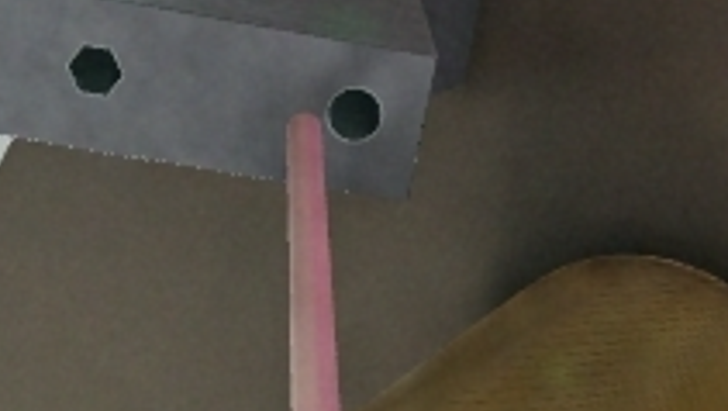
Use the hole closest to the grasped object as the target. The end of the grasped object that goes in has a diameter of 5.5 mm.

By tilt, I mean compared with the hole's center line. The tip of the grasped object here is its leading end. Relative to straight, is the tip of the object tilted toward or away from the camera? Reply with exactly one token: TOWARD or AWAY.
TOWARD
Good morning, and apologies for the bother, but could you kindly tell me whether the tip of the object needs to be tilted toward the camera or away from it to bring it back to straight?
Away
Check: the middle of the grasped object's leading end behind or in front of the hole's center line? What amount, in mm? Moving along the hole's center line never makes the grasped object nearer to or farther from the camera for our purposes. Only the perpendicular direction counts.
0.7 mm in front
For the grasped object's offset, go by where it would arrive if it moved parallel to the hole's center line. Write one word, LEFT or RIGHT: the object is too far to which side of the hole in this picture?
LEFT
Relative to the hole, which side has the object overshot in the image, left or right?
Left
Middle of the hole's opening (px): (354, 115)
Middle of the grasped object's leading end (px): (304, 123)
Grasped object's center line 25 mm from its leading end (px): (307, 209)
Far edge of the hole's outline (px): (357, 140)
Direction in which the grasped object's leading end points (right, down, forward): [-0.07, -0.68, 0.73]
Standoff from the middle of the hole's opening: 3.8 mm
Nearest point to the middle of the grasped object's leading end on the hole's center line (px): (356, 123)
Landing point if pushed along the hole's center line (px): (303, 115)
